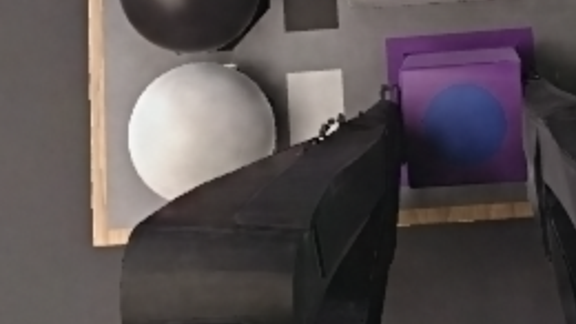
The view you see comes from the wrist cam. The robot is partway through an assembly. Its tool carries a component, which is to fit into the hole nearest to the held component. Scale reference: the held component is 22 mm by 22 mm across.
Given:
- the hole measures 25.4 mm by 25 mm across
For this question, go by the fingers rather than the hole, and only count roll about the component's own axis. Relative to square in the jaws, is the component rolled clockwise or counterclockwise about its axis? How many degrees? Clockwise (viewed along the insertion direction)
1° counterclockwise
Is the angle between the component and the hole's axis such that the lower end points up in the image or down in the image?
Up
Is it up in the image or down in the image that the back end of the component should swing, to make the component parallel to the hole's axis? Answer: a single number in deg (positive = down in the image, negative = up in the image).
-12
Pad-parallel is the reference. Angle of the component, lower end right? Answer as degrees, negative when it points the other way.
0
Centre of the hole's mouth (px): (463, 107)
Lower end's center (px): (464, 104)
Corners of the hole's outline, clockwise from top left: (402, 52), (519, 45), (527, 162), (408, 169)
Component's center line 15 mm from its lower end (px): (464, 118)
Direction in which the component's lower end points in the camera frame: [0.06, -0.07, 1.00]
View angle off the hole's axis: 2°
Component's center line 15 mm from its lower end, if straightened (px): (464, 101)
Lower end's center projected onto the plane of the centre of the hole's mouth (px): (464, 105)
